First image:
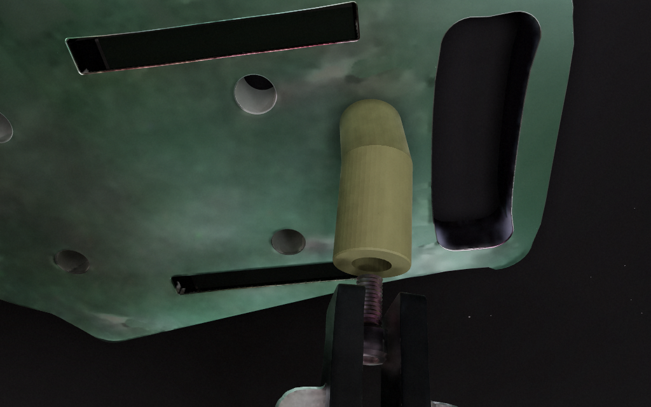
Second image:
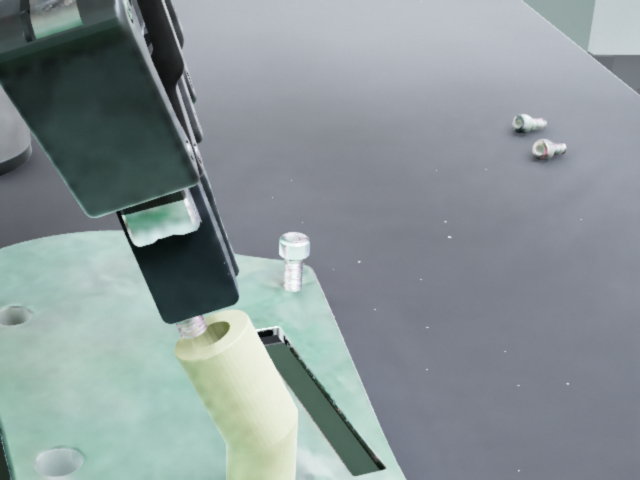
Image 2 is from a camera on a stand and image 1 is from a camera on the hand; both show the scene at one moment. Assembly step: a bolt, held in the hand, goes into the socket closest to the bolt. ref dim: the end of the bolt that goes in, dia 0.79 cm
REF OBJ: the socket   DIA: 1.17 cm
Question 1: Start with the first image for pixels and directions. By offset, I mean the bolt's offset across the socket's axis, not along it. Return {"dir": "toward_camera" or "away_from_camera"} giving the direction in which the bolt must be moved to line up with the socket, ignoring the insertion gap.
{"dir": "toward_camera"}

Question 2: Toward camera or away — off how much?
3.6 mm away from the camera.

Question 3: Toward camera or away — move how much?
3.6 mm toward the camera.

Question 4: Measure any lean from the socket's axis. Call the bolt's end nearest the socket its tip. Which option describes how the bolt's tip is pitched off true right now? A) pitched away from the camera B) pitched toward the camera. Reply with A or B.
A

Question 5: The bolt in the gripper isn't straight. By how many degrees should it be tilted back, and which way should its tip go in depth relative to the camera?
5°, tip toward the camera
